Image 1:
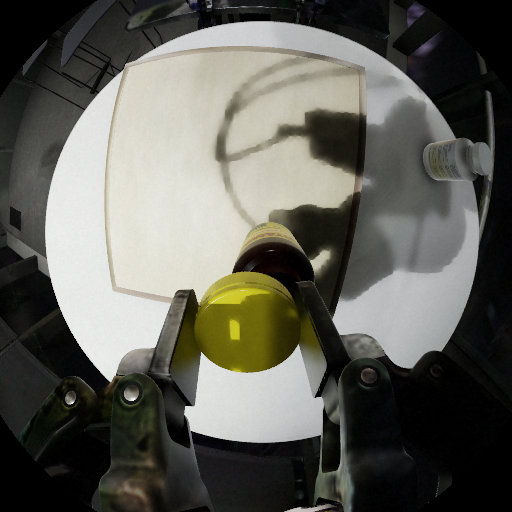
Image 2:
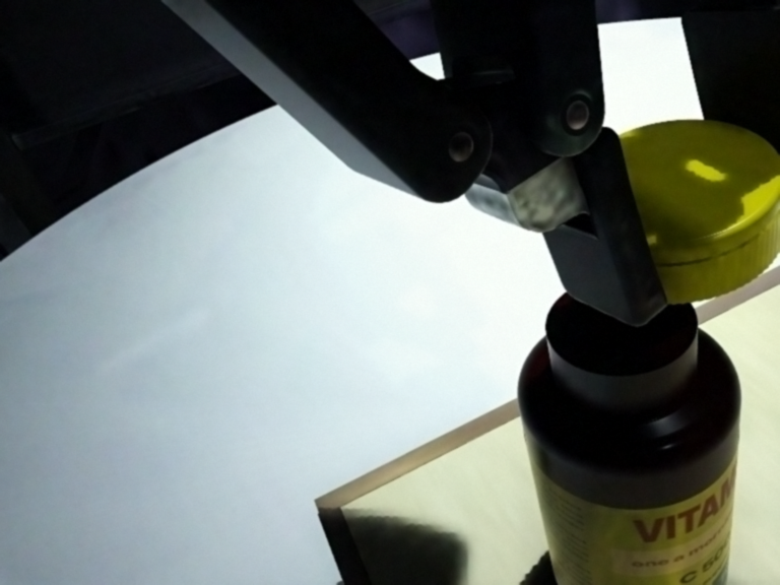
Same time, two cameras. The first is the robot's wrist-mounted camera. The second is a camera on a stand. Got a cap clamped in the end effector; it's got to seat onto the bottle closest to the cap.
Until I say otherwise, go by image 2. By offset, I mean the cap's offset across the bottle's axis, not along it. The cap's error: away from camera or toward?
Away from the camera.
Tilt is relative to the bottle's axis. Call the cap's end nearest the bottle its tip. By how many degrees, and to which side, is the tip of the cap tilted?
3° to the right
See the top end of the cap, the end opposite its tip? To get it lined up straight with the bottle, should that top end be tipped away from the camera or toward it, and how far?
Away from the camera, 4 degrees.
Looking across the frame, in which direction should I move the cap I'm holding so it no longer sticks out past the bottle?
To the left.
